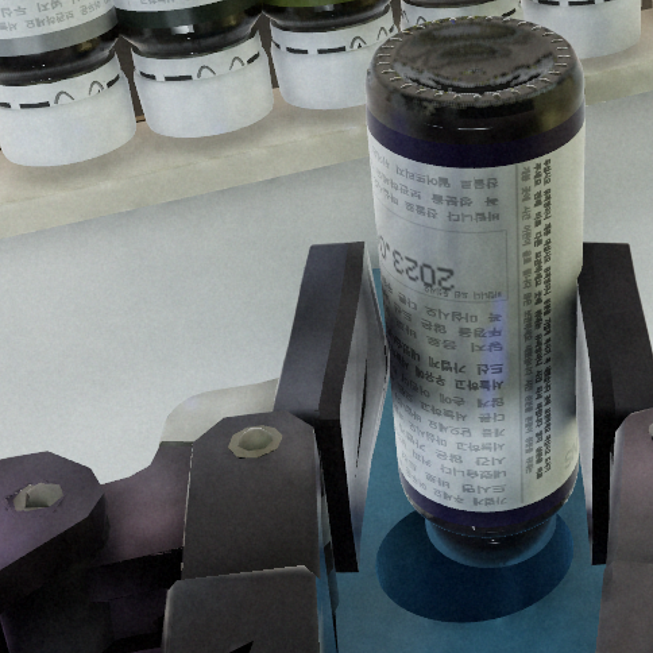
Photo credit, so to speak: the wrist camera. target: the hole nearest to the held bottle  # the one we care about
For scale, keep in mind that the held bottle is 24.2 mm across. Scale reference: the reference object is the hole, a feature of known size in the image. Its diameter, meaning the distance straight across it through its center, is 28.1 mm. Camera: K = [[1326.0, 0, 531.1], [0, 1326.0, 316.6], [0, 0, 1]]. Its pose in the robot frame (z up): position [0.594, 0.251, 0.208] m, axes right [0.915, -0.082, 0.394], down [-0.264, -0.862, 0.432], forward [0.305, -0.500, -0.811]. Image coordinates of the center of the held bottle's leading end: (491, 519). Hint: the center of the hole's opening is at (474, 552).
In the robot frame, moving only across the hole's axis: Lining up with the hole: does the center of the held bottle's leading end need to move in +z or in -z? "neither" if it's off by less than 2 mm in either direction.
neither

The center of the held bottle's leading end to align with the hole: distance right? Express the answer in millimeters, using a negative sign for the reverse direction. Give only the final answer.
-2.9

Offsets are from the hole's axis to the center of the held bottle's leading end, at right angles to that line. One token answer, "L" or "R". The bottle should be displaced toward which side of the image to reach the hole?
L
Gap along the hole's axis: 5.8 mm

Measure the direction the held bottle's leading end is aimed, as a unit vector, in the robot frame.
[-0.02, -0.99, -0.13]
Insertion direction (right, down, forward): [0.08, 0.86, 0.50]

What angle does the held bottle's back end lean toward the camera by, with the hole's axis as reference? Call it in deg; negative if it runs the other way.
+7

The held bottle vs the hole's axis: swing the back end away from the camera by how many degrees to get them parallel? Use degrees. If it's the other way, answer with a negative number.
+7

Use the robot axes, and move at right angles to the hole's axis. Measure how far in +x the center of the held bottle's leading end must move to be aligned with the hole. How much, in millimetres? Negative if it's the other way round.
-2.7
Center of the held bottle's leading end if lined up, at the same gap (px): (470, 520)

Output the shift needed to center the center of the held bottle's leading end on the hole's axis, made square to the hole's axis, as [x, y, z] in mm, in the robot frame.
[-2.7, 0.0, -1.1]
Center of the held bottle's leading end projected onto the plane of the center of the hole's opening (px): (494, 551)
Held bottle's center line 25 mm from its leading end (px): (485, 379)

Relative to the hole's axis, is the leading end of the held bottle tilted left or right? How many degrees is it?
3 degrees left

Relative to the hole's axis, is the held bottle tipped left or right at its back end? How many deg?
3 degrees right
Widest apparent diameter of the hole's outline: 199 px
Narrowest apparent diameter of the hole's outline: 128 px
